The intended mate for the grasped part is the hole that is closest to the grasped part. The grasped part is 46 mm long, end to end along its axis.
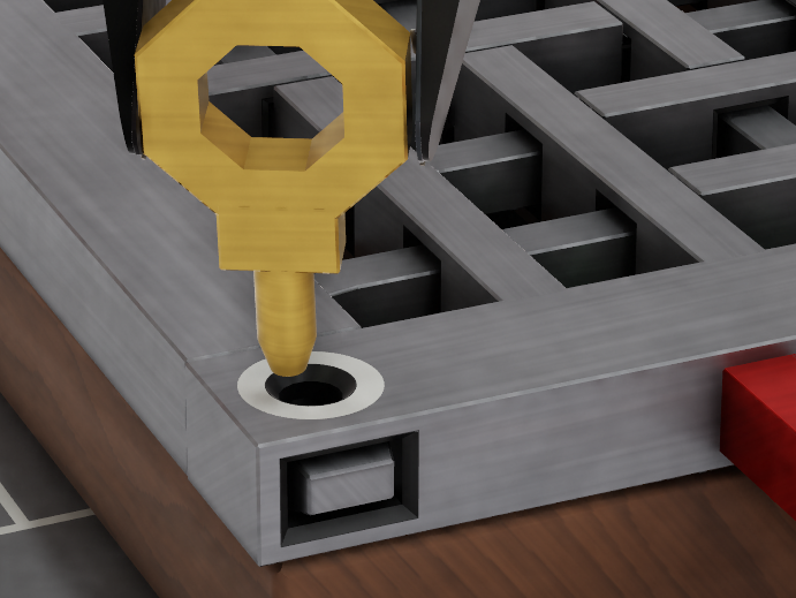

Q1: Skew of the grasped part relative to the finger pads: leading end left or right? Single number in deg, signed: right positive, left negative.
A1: 0
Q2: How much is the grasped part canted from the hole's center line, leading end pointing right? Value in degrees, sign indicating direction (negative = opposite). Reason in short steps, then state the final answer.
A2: Leading end at (288, 368)
30 mm back along its center line: (275, 114)
If it were straight, that would be at (285, 95)
The difference has a component of 9.8 px left
At about 10.26 px/mm, that's 9.8 / 10.26 = 1.0 mm
Its tail end leans asin(1.0 / 30) = 2° that way, so its leading end points right
=> 2
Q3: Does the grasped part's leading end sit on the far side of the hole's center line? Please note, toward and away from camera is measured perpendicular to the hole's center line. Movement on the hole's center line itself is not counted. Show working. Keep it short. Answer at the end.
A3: Leading end at (288, 368), hole at (310, 384)
Gap along the axis ≈ 3.3 mm
Pushed straight in, it lands at (288, 397)
Its miss has a component of 12.0 px to the near side
Scale that way ≈ 4.58 px/mm
Offset = 12.0 / 4.58 = 2.6 mm
=> no
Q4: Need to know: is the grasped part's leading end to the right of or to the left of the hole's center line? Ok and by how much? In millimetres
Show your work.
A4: Leading end at (288, 368), hole at (310, 384)
Gap along the axis ≈ 3.3 mm
Pushed straight in, it lands at (288, 397)
Its miss has a component of 22.1 px left
Scale that way ≈ 9.83 px/mm
Offset = 22.1 / 9.83 = 2.2 mm
=> left, 2.2 mm
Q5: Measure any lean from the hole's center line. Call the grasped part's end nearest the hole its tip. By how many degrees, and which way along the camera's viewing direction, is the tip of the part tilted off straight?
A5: 8° away from the camera
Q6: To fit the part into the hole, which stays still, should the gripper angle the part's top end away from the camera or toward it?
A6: Angle the top end 8 degrees away from the camera.
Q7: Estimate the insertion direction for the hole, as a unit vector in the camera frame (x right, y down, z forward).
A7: [0.02, 0.91, 0.42]
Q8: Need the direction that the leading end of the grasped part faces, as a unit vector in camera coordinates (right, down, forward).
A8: [0.06, 0.84, 0.53]
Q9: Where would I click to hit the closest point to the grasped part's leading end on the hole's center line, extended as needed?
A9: (310, 356)
